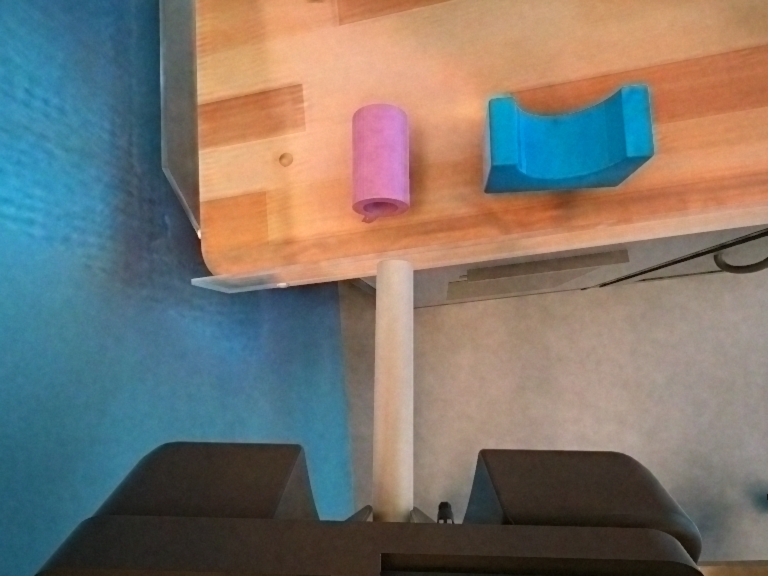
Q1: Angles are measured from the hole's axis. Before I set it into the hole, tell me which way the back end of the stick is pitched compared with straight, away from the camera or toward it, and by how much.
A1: Toward the camera by 3°

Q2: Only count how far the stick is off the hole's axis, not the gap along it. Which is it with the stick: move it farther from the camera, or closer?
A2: Move it farther from the camera, 12 mm.

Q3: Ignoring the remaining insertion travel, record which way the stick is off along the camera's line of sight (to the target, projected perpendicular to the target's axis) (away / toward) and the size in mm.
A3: Toward, 12 mm

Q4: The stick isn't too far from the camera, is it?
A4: No, it isn't.

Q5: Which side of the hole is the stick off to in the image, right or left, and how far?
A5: Right, 6 mm
